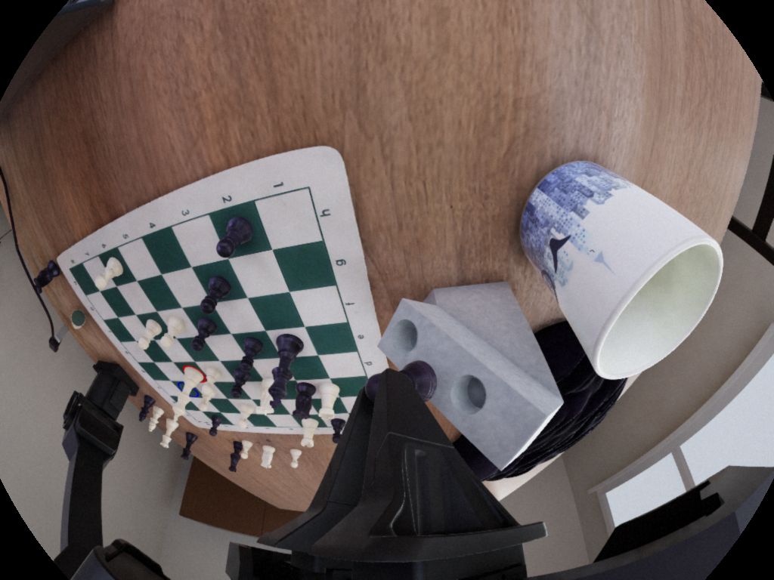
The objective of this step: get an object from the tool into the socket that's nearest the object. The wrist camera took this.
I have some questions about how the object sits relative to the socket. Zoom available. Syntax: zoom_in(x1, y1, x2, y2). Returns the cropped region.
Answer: zoom_in(330, 310, 530, 510)
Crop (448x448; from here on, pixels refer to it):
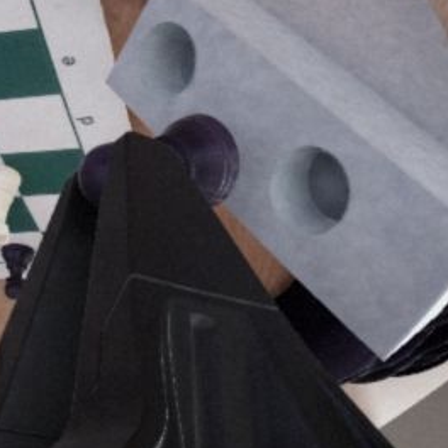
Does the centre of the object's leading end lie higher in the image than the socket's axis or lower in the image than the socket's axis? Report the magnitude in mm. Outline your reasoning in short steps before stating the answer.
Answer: Leading end at (200, 161), socket at (308, 190)
Gap along the axis ≈ 26.5 mm
Pushed straight in, it lands at (268, 153)
Its miss has a component of 44.3 px toward the top of the picture
Scale that way ≈ 4.2 px/mm
Offset = 44.3 / 4.2 = 10.5 mm
Final answer: 10.5 mm higher
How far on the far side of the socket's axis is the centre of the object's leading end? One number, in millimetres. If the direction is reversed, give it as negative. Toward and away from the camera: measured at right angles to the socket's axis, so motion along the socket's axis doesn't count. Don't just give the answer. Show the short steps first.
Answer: Leading end at (200, 161), socket at (308, 190)
Gap along the axis ≈ 26.5 mm
Pushed straight in, it lands at (268, 153)
Its miss has a component of 33.0 px further from the camera
Scale that way ≈ 3.67 px/mm
Offset = 33.0 / 3.67 = 9.0 mm
Final answer: 9.0
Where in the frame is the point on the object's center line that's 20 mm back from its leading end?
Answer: (134, 172)
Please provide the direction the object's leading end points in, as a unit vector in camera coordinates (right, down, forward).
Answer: [0.69, 0.12, 0.71]
